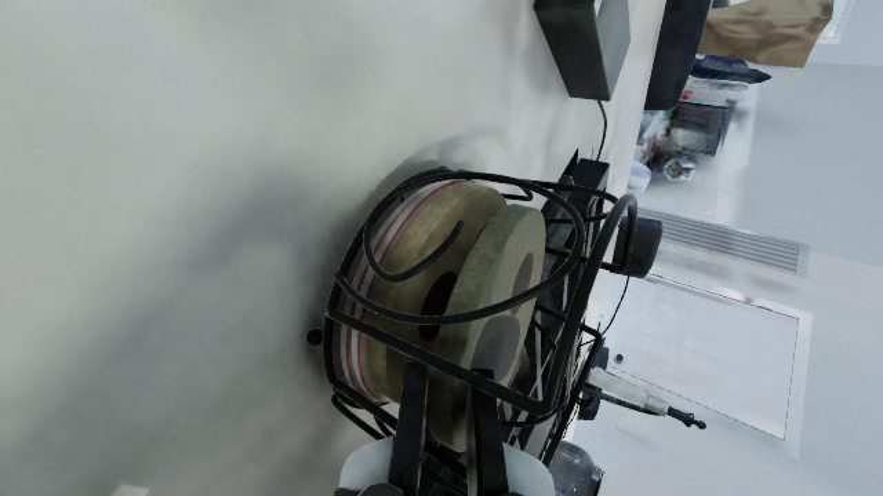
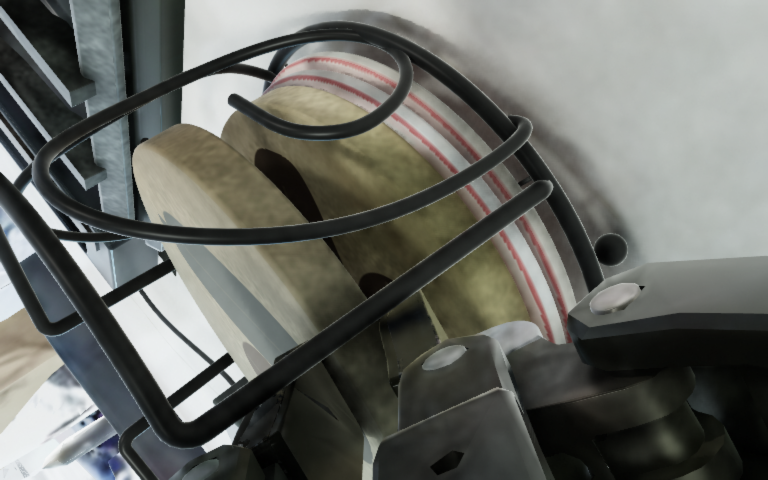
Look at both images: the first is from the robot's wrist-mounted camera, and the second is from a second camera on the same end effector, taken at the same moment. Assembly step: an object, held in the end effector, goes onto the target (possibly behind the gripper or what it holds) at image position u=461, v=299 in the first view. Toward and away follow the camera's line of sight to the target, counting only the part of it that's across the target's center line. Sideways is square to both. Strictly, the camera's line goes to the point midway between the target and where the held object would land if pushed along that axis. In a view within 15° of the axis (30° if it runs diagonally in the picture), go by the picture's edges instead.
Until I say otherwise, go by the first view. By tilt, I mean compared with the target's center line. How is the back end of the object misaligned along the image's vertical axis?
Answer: Tilted up
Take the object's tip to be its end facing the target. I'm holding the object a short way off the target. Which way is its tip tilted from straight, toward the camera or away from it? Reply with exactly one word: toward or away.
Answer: toward
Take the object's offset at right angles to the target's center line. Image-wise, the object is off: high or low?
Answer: Low
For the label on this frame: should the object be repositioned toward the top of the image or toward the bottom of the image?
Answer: Top
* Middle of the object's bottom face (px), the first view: [486, 320]
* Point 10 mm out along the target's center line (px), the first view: [482, 307]
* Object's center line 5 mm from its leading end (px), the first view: [497, 324]
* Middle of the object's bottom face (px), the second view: [299, 323]
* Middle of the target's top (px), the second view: [347, 300]
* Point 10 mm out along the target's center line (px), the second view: [314, 325]
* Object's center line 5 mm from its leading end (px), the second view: [280, 336]
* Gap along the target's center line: 13.8 mm
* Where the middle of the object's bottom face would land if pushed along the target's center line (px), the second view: [345, 288]
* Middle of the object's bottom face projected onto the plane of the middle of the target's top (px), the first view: [458, 308]
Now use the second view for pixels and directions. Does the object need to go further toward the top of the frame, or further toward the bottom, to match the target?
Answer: Further toward the bottom
